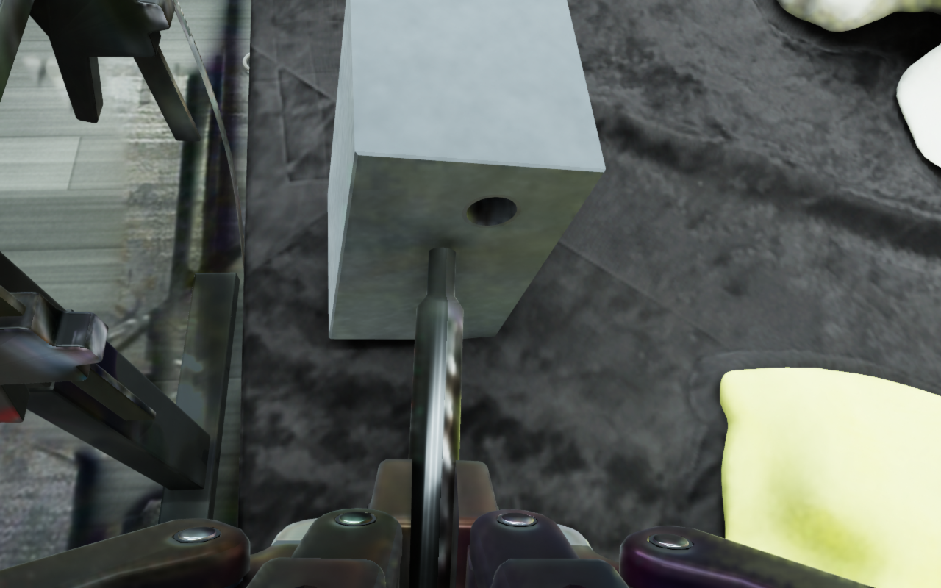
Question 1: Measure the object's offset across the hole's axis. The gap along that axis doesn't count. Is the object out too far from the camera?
Yes
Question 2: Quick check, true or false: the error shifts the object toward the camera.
False
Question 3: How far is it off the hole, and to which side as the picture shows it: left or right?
11 mm to the left
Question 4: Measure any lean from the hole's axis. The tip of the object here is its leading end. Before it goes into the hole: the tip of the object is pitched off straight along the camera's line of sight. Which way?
Toward the lens
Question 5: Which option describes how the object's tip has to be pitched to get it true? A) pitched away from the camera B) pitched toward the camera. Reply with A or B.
A
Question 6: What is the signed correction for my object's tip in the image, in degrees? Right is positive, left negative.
-7°
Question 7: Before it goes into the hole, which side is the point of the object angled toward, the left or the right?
It's angled toward the right.
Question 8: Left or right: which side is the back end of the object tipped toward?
Left
